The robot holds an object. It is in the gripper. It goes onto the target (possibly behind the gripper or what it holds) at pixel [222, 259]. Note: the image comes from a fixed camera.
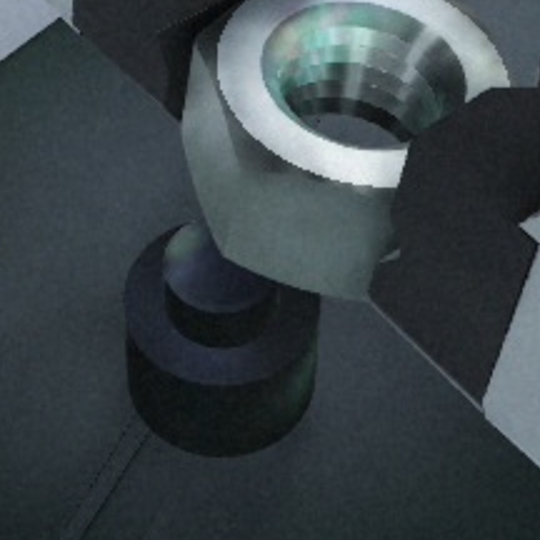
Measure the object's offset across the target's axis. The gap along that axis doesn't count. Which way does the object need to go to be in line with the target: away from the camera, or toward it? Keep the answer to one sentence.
It needs to go away from the camera.
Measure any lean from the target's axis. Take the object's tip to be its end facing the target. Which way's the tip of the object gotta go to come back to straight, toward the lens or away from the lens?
Away
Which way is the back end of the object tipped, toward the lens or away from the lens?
Away from the lens
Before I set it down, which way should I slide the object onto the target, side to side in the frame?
Left
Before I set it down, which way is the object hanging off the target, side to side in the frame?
Right
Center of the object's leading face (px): (337, 182)
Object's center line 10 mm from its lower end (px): (363, 75)
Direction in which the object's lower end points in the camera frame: [-0.12, 0.73, 0.67]
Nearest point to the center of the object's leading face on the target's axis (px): (223, 146)
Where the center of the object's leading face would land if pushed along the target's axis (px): (329, 294)
